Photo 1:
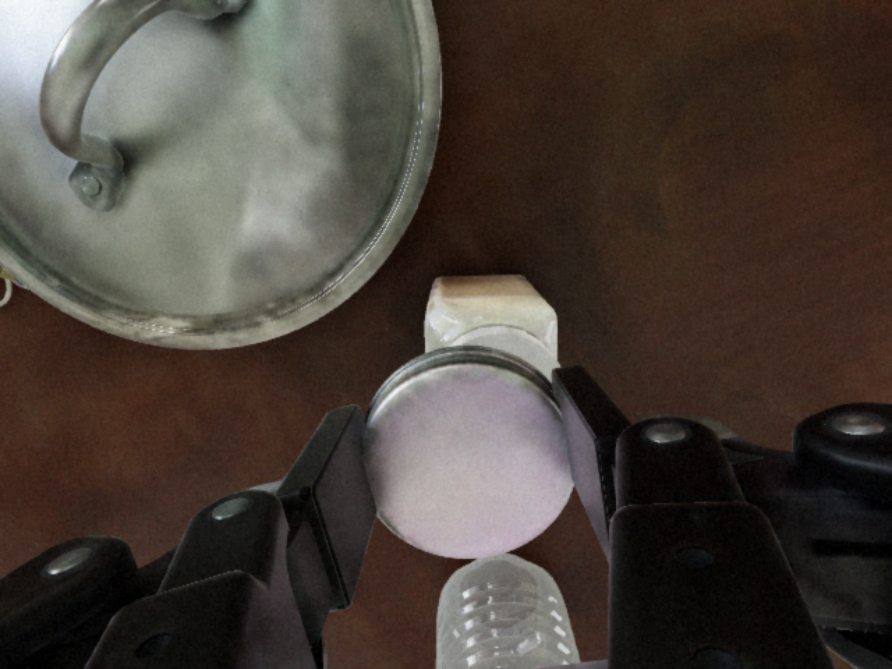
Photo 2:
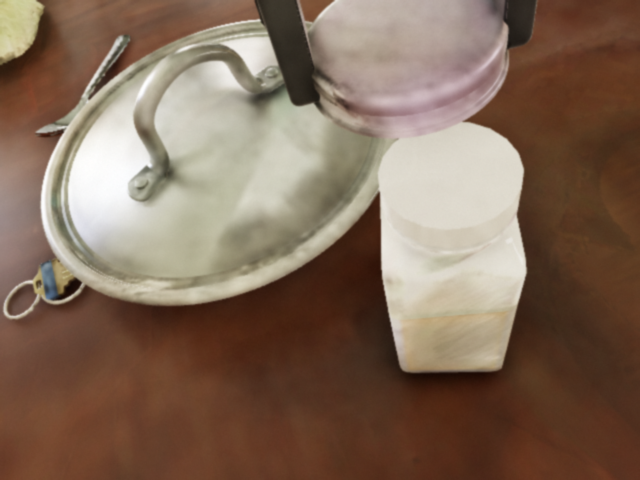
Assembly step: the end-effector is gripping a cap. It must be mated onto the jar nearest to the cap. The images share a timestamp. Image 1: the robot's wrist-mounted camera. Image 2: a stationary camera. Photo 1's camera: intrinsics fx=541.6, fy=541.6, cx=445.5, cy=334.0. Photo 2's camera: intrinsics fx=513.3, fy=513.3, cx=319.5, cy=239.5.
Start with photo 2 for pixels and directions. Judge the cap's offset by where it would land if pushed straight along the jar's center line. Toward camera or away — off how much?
3 mm away from the camera.
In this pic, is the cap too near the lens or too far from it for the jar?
Too far
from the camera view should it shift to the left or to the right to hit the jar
to the right
